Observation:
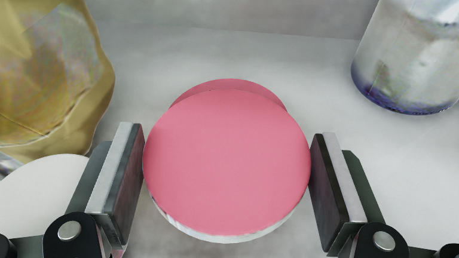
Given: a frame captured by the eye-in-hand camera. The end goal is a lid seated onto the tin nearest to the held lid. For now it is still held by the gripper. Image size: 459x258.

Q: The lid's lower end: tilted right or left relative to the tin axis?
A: left
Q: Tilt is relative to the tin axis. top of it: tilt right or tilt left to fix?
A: left
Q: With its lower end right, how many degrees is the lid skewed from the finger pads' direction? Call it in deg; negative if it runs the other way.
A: 0.9
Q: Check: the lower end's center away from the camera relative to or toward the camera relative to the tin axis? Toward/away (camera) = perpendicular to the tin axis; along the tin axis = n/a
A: toward
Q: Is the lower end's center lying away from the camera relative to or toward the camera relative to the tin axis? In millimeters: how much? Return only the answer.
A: toward, 30 mm
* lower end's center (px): (226, 160)
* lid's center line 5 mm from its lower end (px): (227, 154)
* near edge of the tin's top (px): (233, 181)
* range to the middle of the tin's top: 14.9 cm
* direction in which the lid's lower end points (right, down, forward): [-0.02, 0.58, 0.81]
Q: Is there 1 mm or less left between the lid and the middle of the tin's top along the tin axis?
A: no
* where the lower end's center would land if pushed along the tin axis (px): (229, 176)
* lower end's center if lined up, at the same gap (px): (222, 105)
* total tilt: 5.2°
